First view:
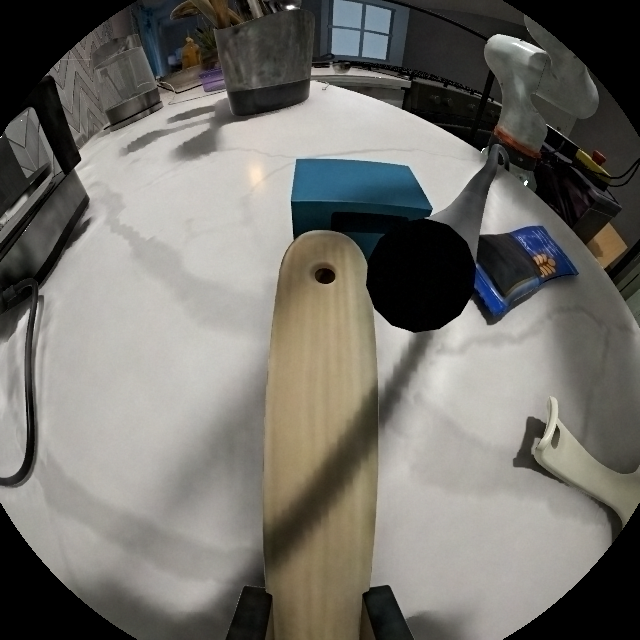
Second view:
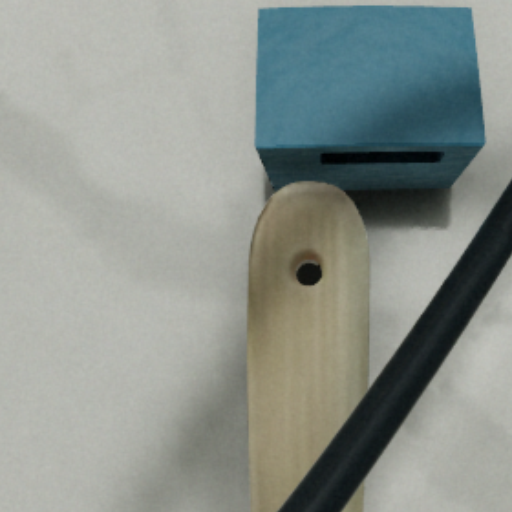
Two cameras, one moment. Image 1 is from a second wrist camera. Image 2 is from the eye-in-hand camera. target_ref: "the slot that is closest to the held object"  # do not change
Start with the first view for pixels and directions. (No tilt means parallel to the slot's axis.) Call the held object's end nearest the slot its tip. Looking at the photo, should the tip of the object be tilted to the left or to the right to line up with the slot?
To the left.
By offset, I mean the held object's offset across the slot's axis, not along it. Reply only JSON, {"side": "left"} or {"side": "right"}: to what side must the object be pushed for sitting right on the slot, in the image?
{"side": "right"}
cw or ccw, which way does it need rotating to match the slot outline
ccw
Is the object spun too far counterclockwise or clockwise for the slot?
Clockwise
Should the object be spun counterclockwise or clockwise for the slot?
Counterclockwise
